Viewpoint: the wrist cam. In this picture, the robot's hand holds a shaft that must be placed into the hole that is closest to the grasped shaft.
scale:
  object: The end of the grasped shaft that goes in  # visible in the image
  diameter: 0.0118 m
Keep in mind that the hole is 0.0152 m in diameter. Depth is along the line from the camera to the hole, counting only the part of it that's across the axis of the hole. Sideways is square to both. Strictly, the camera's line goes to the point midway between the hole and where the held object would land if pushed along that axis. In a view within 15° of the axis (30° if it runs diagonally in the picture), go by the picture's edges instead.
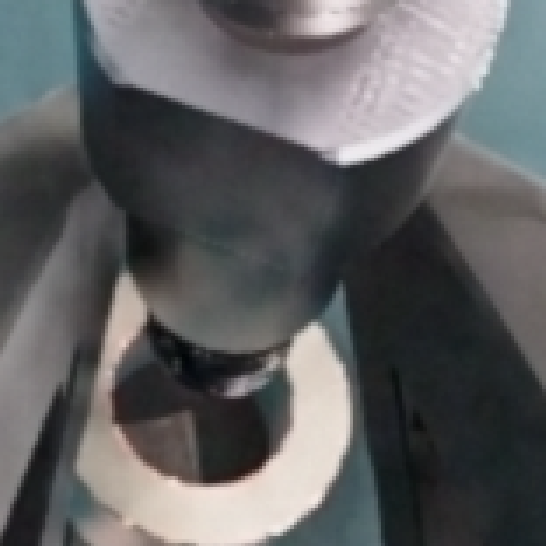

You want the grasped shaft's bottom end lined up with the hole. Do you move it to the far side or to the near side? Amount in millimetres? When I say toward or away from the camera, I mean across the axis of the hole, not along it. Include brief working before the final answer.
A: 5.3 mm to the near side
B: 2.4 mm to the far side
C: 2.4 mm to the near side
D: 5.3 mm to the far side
Bottom at (221, 331), hole at (202, 395)
Gap along the axis ≈ 7.1 mm
Pushed straight in, it lands at (206, 367)
Its miss has a component of 26.8 px to the far side
Scale that way ≈ 11.06 px/mm
Offset = 26.8 / 11.06 = 2.4 mm
=> C
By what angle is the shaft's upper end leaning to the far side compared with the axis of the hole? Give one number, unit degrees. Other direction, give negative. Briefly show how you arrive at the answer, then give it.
If it were straight, the shaft would be seen about 27° from end-on
It's seen about 18° from end-on
Its upper end leans 27 - 18 = 9° to the near side, so its bottom points to the far side
=> -9
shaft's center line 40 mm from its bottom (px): (263, 111)
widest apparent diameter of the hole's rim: 187 px
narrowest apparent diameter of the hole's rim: 170 px
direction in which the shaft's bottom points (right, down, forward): [-0.03, 0.44, 0.90]
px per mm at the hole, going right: 12.2
